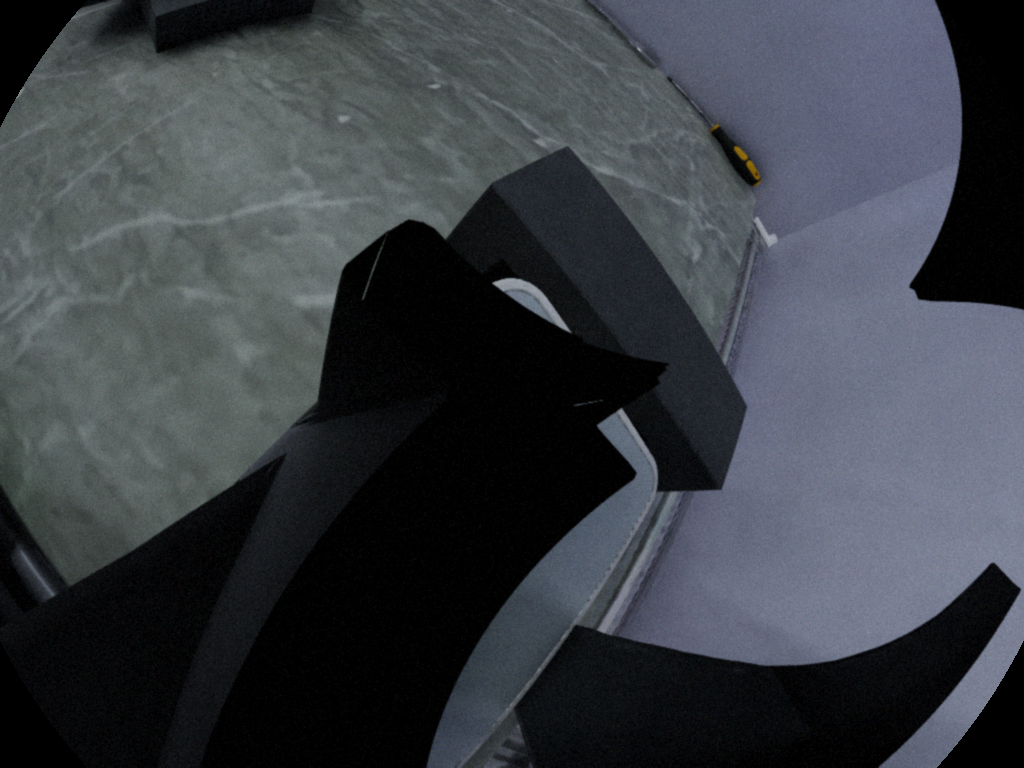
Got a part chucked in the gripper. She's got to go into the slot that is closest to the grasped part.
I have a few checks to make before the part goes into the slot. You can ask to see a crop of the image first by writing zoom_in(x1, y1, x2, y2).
zoom_in(340, 140, 800, 600)
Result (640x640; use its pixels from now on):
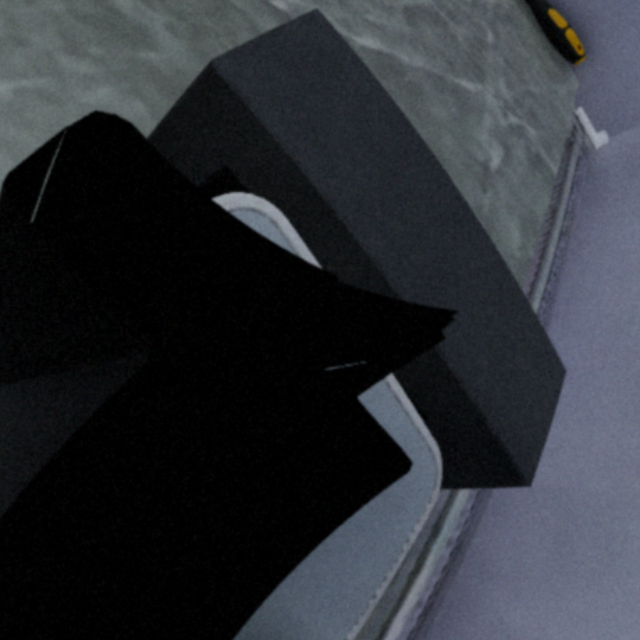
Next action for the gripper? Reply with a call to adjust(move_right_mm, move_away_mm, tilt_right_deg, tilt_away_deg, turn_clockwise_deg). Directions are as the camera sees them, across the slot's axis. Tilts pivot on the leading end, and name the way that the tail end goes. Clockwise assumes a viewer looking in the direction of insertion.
adjust(-8.0, 18.6, -1, -7, -10)
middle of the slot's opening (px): [298, 313]
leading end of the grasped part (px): [326, 344]
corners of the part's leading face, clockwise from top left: [185, 218], [269, 189], [447, 456], [359, 440]
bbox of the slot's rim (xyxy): [166, 159, 428, 429]
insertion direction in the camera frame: [0.56, -0.65, 0.51]
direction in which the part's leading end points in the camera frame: [0.58, -0.71, 0.40]
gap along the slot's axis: 15 mm
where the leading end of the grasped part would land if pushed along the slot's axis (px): [364, 291]
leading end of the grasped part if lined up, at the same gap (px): [259, 361]
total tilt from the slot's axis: 7.4 degrees
